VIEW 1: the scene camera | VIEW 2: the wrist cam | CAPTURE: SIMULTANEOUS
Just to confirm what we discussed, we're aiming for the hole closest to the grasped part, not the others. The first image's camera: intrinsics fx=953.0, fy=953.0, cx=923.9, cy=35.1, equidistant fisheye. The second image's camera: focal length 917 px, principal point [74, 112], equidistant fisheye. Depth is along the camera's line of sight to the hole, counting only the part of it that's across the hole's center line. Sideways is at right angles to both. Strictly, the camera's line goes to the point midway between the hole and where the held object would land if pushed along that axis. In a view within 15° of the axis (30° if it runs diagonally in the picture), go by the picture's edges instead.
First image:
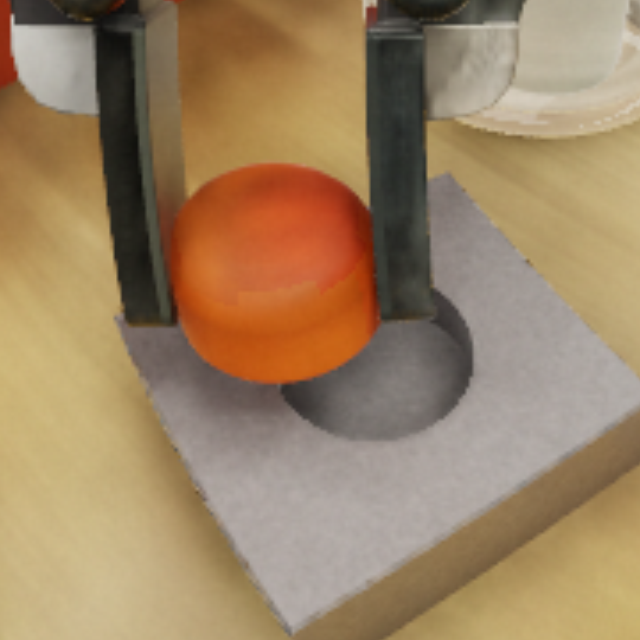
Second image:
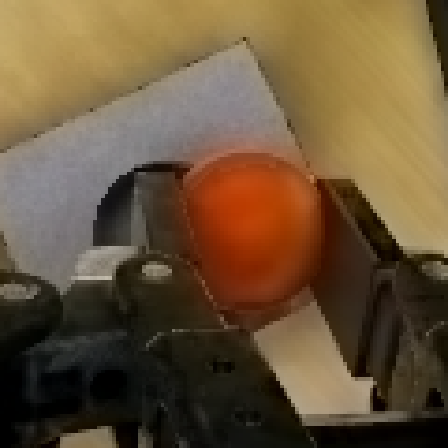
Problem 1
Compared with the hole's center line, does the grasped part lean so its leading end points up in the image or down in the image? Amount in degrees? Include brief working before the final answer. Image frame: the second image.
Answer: Leading end at [238, 227]
10 mm back along its center line: [251, 232]
If it were straight, that would be at [250, 226]
The difference has a component of 6.2 px down in the image
At about 5.52 px/mm, that's 6.2 / 5.52 = 1.1 mm
Its back end leans asin(1.1 / 10) = 6° that way, so its leading end points up in the image
So: Up, 6°
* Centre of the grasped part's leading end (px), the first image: [282, 301]
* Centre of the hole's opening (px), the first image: [371, 350]
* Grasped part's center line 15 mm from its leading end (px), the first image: [265, 215]
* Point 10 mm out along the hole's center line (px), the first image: [365, 307]
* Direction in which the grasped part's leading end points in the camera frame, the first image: [-0.25, 0.87, 0.42]
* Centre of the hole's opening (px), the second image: [169, 235]
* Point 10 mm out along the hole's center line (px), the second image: [176, 234]
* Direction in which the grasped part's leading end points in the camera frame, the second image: [-0.05, 0.03, 1.00]
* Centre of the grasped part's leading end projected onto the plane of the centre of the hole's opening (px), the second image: [224, 229]
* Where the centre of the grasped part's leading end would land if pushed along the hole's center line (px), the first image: [296, 362]
